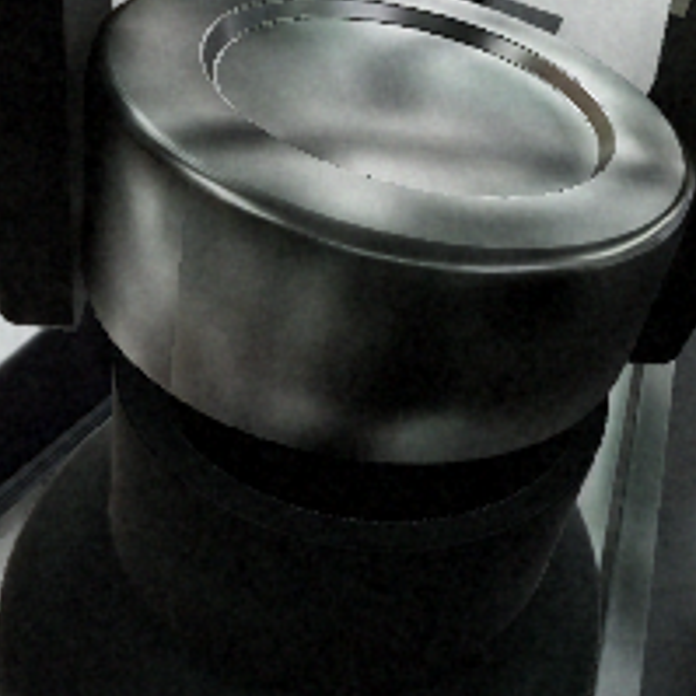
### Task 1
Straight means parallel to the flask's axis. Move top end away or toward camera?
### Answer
toward

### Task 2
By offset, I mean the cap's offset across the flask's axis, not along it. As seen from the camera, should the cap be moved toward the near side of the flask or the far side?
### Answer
near

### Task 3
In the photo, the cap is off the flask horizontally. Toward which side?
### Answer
The left side
